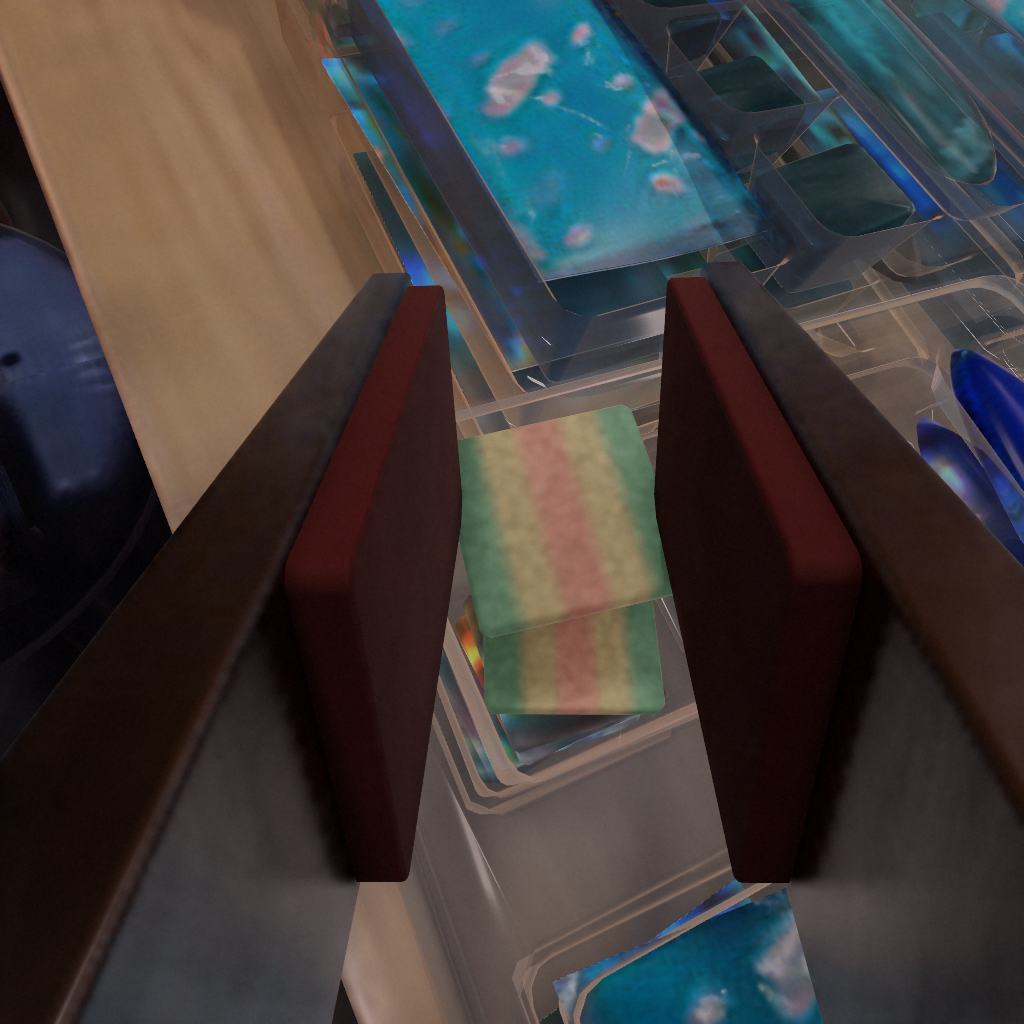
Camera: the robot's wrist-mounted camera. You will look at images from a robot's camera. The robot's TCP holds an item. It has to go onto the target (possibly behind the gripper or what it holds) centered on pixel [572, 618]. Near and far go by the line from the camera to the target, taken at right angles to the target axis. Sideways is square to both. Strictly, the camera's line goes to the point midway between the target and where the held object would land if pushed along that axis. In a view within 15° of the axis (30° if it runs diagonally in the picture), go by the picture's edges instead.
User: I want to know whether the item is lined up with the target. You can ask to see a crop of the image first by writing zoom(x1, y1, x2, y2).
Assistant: zoom(370, 300, 820, 750)
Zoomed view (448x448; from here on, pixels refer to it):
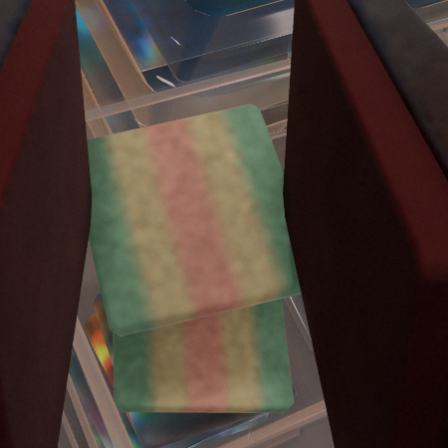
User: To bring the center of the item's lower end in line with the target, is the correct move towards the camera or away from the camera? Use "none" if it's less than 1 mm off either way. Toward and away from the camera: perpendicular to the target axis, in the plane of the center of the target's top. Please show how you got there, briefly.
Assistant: Lower end at [189, 220], target at [201, 316]
Gap along the axis ≈ 16.1 mm
Pushed straight on, it lands at [160, 280]
Its miss has a component of 11.4 px away from the camera
Scale that way ≈ 7.69 px/mm
Offset = 11.4 / 7.69 = 1.5 mm
Answer: Towards
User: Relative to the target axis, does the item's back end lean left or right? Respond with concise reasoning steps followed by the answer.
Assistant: Lower end at [189, 220]
10 mm back along its center line: [189, 169]
If it were straight, that would be at [212, 171]
The difference has a component of 20.7 px left
At about 10.93 px/mm, that's 20.7 / 10.93 = 1.9 mm
Its back end leans asin(1.9 / 10) = 11° that way, so its lower end points right
Answer: Left
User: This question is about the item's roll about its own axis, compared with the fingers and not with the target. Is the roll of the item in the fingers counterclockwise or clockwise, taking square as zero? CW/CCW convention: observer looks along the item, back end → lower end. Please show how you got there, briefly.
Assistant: Across its lower end, its midline runs from [90, 242] to [286, 198]
Square in the fingers, that would run from [88, 221] to [291, 218]
So it's rolled about 13° counterclockwise
Answer: Counterclockwise
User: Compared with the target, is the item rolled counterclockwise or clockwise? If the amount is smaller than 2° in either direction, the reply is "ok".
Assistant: Counterclockwise
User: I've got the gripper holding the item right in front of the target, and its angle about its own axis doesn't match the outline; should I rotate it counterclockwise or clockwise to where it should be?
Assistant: Rotate it 11° clockwise.
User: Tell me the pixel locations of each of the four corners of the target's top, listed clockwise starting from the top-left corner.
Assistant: [112, 230], [276, 236], [297, 409], [115, 408]
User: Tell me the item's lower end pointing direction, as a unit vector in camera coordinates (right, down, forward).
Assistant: [0.04, 0.48, 0.88]
